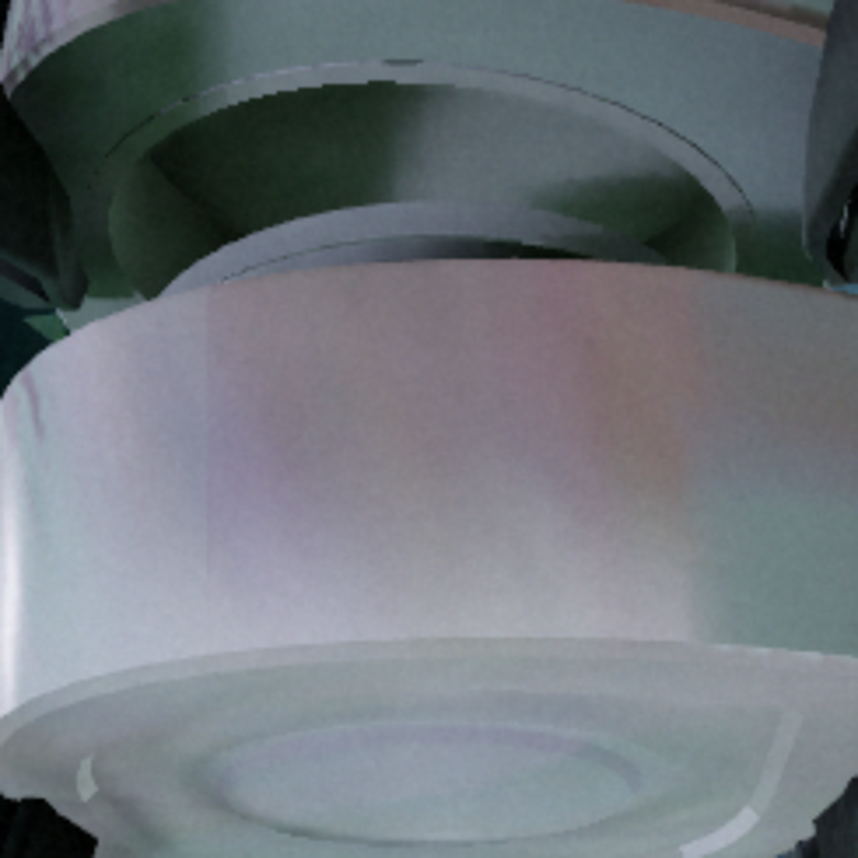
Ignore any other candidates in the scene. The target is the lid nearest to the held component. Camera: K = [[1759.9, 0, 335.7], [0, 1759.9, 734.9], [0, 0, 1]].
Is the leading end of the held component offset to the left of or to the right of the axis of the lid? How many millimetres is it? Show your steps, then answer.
Leading end at (423, 368), lid at (418, 270)
Gap along the axis ≈ 5.3 mm
Pushed straight in, it lands at (430, 290)
Its miss has a component of 12.9 px to the right
Scale that way ≈ 16.15 px/mm
Offset = 12.9 / 16.15 = 0.8 mm
Final answer: Right, 0.8 mm
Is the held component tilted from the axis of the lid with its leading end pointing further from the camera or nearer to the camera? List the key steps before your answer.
If it were straight, the held component would be seen about 65° from end-on
It's seen about 61° from end-on
Its tail end leans 65 - 61 = 4° nearer to the camera, so its leading end points further from the camera
Final answer: Further
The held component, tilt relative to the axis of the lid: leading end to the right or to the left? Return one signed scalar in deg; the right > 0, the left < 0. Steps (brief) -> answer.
Leading end at (423, 368)
20 mm back along its center line: (429, 674)
If it were straight, that would be at (398, 679)
The difference has a component of 30.1 px to the right
At about 17.0 px/mm, that's 30.1 / 17.0 = 1.8 mm
Its tail end leans asin(1.8 / 20) = 5° that way, so its leading end points to the left
Final answer: -5
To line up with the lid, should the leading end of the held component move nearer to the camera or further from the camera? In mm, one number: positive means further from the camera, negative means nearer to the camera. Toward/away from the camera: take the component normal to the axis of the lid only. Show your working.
Leading end at (423, 368), lid at (418, 270)
Gap along the axis ≈ 5.3 mm
Pushed straight in, it lands at (430, 290)
Its miss has a component of 18.7 px further from the camera
Scale that way ≈ 7.85 px/mm
Offset = 18.7 / 7.85 = 2.4 mm
Final answer: -2.4
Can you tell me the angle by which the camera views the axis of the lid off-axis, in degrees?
62 deg
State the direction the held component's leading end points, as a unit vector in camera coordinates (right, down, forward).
[0.00, -0.96, 0.30]
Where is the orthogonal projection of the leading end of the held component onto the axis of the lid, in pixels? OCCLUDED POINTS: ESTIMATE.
(412, 350)
